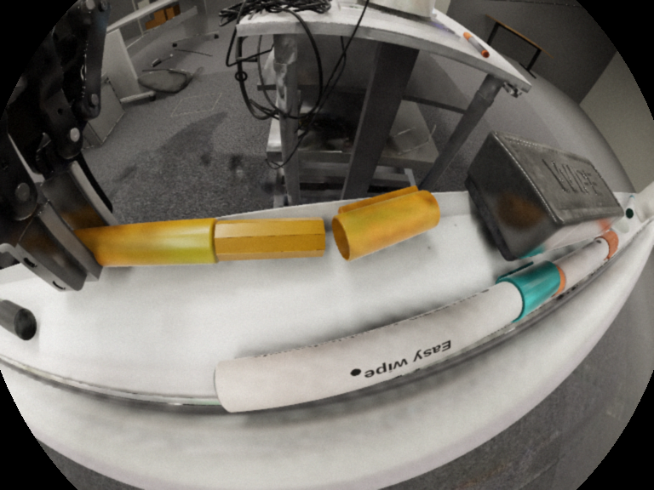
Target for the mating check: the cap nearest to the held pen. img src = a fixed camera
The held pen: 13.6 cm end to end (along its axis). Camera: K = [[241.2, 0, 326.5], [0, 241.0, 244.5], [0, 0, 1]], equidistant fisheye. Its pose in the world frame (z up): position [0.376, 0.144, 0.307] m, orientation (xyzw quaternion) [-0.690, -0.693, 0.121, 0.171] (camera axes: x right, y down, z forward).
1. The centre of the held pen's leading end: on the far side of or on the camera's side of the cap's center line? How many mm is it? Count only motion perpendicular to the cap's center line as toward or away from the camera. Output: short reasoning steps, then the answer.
Leading end at [321, 236], cap at [340, 239]
Gap along the axis ≈ 5.1 mm
Pushed straight in, it lands at [335, 232]
Its miss has a component of 3.1 px away from the camera
Scale that way ≈ 0.75 px/mm
Offset = 3.1 / 0.75 = 4.1 mm
=> 4.1 mm to the far side
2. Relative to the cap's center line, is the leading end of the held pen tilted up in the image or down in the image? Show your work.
Leading end at [321, 236]
50 mm back along its center line: [181, 242]
If it were straight, that would be at [187, 281]
The difference has a component of 38.7 px up in the image
At about 2.86 px/mm, that's 38.7 / 2.86 = 13.5 mm
Its back end leans asin(13.5 / 50) = 16° that way, so its leading end points down in the image
=> Down
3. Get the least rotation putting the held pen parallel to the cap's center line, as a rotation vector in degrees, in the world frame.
[6, 2, 14]
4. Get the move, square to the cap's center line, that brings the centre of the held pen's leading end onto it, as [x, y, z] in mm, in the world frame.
[3.9, 1.5, 2.7]
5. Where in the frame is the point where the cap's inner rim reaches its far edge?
[335, 240]
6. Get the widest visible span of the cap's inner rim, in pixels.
44
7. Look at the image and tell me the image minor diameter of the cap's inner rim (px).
12
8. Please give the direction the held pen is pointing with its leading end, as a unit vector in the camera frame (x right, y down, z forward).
[0.98, -0.04, 0.21]
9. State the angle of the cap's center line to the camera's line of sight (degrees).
75
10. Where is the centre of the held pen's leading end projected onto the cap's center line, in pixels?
[326, 243]
